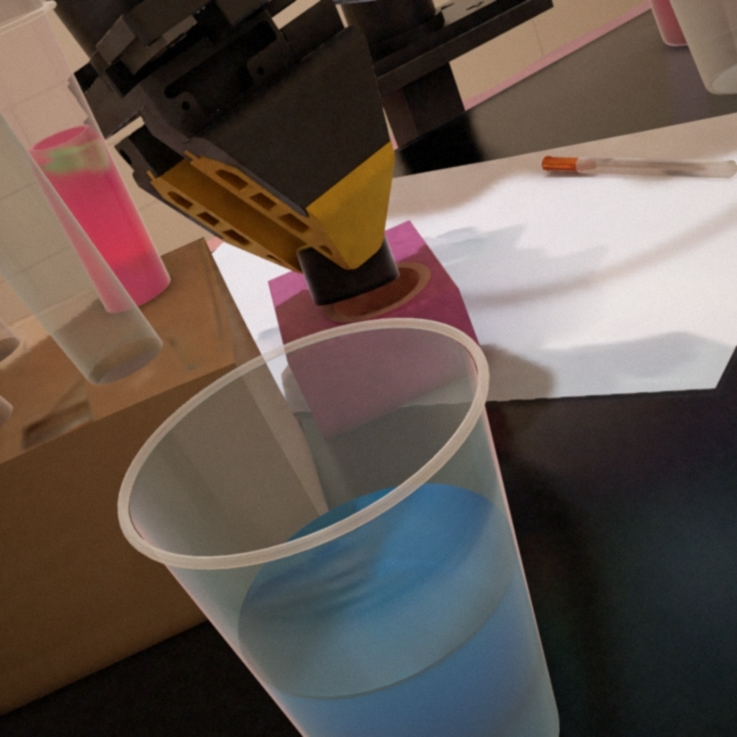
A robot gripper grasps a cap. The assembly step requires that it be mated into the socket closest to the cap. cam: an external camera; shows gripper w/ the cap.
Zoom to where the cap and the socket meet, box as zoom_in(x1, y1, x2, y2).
zoom_in(250, 220, 450, 420)
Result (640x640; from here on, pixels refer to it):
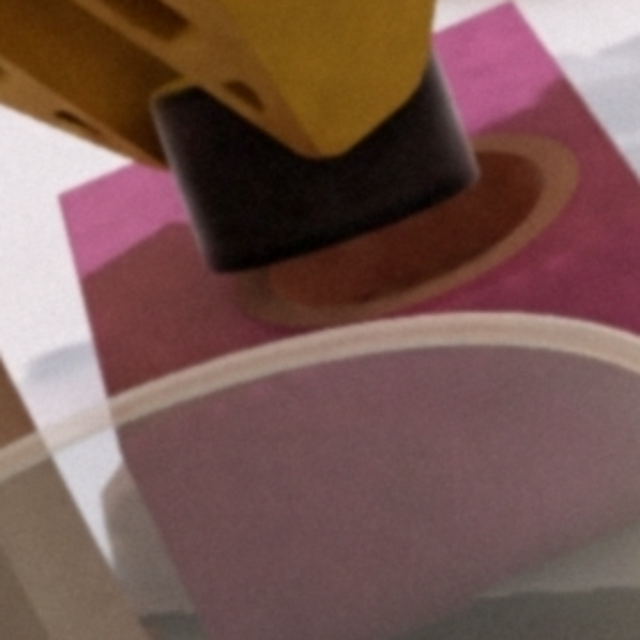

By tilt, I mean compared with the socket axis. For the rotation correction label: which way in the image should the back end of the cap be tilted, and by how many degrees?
Left, 3°

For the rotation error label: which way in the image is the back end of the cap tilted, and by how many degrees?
Right, 3°

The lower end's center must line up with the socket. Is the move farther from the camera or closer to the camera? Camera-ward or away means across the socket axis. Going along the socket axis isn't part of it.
Farther

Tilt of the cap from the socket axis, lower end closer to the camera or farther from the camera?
Closer

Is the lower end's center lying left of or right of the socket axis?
Left

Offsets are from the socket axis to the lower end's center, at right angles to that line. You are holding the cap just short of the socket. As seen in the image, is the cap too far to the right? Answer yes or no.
No
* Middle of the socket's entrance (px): [405, 227]
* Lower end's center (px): [343, 223]
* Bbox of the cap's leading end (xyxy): [207, 173, 480, 275]
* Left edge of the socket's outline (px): [270, 283]
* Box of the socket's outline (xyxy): [269, 151, 544, 306]
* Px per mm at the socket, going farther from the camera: 3.6
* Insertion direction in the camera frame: [0.36, 0.82, 0.45]
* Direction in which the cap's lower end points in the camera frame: [0.33, 0.92, 0.19]
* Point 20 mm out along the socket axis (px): [338, 64]
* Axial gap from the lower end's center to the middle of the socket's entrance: 4.6 mm
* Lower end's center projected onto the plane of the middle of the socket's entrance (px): [359, 260]
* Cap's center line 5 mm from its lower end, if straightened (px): [326, 183]
